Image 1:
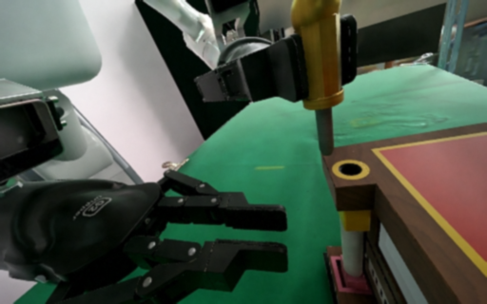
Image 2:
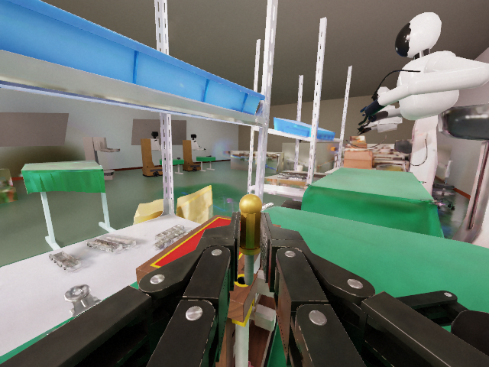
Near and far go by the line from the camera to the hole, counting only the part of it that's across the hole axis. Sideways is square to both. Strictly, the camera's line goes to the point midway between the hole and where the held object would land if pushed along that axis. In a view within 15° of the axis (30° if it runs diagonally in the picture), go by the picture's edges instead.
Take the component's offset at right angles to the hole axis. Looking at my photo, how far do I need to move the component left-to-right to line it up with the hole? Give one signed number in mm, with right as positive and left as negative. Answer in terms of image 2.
-4.0 mm
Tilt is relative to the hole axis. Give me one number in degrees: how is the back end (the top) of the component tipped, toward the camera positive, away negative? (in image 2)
-2°
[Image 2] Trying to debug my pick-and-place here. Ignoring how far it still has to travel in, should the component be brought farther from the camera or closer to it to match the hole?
Farther
